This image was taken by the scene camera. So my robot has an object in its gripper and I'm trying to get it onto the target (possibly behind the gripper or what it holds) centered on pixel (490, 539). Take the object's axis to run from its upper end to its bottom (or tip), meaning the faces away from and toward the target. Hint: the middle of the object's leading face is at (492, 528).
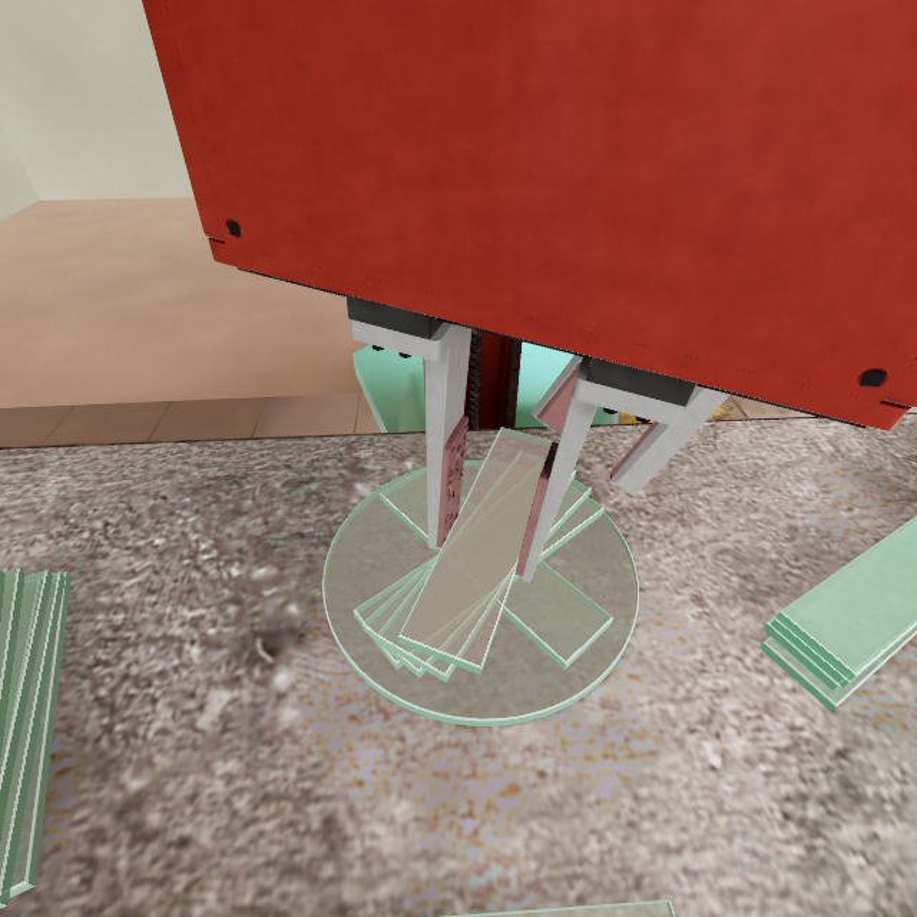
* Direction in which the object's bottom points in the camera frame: [-0.07, 0.73, 0.68]
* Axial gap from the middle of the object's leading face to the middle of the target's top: 7.3 mm
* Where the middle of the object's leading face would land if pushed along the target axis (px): (491, 540)
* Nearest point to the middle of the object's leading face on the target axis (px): (491, 528)

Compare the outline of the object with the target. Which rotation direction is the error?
Counterclockwise

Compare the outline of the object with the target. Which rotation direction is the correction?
Clockwise

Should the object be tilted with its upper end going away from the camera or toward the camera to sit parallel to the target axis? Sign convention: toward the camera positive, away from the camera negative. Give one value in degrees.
-2

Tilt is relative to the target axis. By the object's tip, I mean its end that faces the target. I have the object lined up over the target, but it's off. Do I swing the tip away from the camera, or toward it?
Toward the camera.

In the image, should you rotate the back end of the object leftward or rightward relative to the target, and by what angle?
Leftward, 4°

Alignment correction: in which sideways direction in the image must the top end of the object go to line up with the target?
Left

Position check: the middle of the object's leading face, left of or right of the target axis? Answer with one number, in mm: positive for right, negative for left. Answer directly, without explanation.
+0.5
